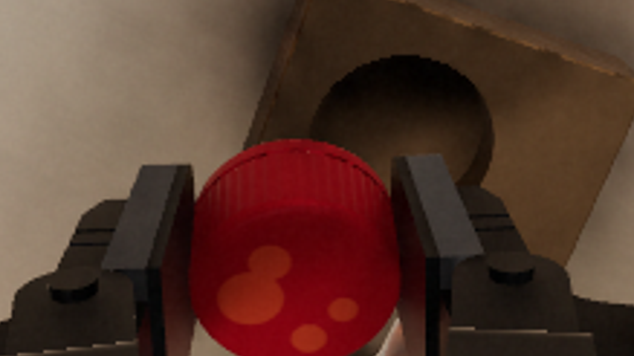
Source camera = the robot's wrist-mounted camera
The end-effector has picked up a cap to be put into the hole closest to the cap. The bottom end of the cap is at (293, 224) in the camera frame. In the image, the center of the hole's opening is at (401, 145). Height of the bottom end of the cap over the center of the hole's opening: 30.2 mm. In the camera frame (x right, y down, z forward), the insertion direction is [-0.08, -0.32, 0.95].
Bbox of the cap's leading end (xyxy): [192, 138, 393, 302]
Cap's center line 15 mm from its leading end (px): (296, 289)
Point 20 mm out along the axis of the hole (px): (418, 190)
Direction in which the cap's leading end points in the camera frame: [-0.06, -0.49, 0.87]
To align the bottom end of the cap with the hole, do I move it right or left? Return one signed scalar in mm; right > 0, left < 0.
19.5
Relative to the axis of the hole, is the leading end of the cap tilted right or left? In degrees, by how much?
Right, 3.3°
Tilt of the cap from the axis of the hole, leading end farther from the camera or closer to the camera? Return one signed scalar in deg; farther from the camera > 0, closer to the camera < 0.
-10.3
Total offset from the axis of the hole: 20.0 mm
